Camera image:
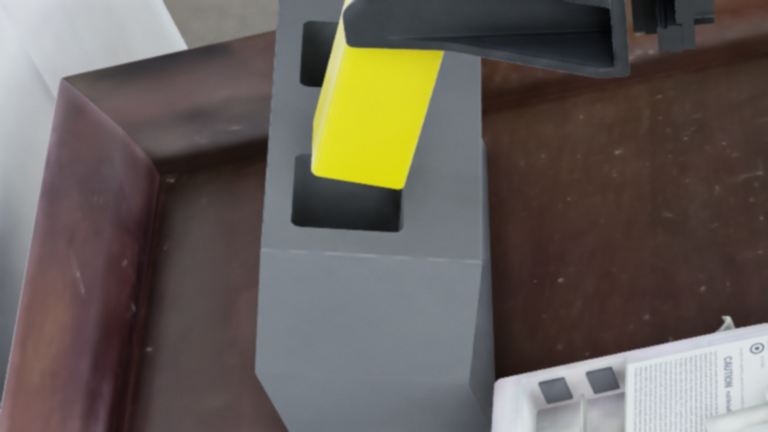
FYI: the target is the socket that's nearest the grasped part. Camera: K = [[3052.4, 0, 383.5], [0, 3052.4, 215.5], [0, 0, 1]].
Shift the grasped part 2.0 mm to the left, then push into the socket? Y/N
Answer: No. Tilt the grasped part's back end 8° to the left and 3° nearer to the camera, pivoting on its leading end. Then make that move, and guide it straight in.
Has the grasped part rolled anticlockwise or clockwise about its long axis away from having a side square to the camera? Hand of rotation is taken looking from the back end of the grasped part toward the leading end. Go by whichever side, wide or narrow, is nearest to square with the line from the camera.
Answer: anticlockwise
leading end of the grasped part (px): (358, 154)
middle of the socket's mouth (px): (348, 192)
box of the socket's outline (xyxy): [290, 153, 404, 232]
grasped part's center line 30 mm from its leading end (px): (378, 74)
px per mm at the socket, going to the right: 3.4
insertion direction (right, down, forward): [-0.06, 0.74, 0.67]
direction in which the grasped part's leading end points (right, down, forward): [-0.20, 0.75, 0.63]
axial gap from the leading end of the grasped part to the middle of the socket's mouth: 14.4 mm
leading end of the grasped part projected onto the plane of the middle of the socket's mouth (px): (355, 191)
